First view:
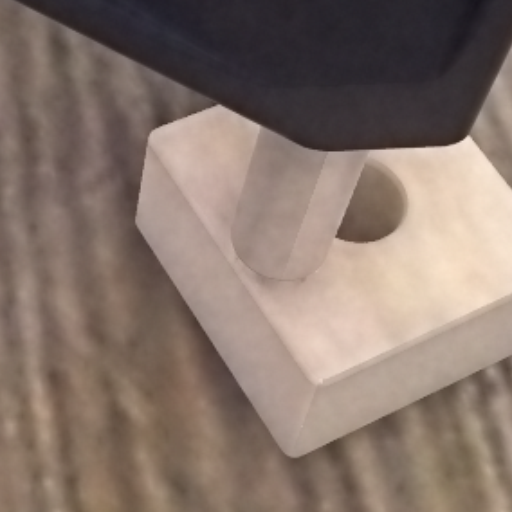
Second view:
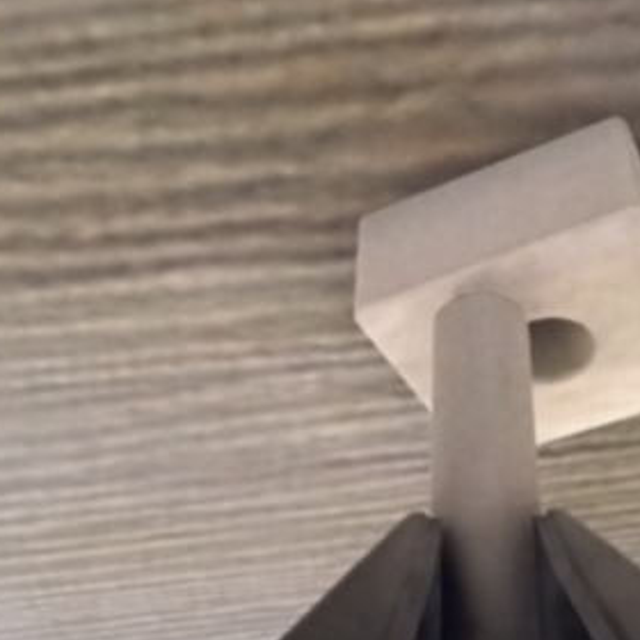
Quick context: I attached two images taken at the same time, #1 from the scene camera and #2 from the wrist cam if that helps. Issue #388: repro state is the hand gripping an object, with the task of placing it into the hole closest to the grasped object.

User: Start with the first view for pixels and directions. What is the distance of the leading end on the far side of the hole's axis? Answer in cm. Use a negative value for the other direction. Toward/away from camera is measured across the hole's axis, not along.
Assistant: -0.98
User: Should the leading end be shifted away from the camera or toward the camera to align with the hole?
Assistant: Away
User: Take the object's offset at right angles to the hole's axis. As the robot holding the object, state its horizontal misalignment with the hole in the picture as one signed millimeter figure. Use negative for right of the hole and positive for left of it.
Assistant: +5.2 mm
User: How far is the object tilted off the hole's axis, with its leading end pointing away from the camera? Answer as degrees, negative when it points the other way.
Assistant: 1
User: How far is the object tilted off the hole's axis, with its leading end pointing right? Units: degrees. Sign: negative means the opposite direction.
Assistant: -1
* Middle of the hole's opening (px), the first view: [354, 195]
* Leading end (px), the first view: [279, 240]
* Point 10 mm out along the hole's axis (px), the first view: [377, 129]
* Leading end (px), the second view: [480, 321]
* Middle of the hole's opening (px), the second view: [548, 354]
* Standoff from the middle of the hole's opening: 0.32 cm
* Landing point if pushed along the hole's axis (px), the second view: [479, 297]
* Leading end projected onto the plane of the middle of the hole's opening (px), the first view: [273, 260]
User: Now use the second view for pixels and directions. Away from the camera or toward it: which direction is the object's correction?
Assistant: Away from the camera.
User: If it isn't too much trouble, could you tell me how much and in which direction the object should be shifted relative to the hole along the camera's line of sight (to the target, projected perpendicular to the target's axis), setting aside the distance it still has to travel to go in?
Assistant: 9.1 mm away from the camera
